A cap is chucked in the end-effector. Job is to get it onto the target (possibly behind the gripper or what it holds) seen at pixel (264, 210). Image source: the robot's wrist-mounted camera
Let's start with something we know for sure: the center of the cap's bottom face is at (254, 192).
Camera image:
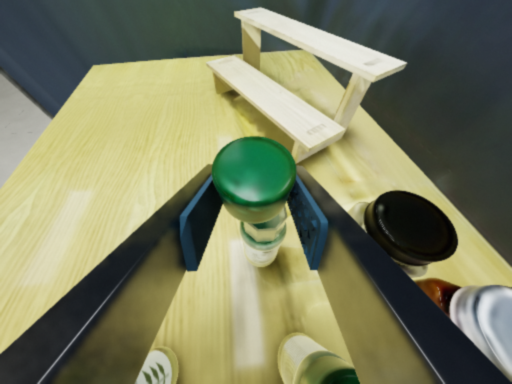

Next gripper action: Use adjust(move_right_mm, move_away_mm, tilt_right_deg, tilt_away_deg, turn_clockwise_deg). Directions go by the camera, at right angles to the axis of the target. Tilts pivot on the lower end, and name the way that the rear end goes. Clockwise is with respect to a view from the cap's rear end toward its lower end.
adjust(6.3, 0.0, 0, 5, 0)
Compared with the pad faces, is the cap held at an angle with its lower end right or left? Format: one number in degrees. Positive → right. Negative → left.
0
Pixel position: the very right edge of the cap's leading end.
(287, 194)
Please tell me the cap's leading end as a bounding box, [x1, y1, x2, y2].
[221, 165, 287, 223]
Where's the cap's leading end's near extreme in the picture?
(252, 223)
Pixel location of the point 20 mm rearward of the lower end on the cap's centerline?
(254, 169)
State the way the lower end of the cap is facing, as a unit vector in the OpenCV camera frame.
[0.00, 0.47, 0.88]
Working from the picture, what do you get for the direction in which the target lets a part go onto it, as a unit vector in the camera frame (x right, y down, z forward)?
[-0.01, 0.54, 0.84]
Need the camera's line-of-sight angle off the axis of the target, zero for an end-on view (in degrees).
27°
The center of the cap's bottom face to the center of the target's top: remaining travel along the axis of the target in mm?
19.9 mm
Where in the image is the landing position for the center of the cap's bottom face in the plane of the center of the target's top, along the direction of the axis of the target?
(254, 209)
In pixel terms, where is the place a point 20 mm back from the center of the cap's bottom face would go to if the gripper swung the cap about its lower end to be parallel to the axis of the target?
(254, 166)
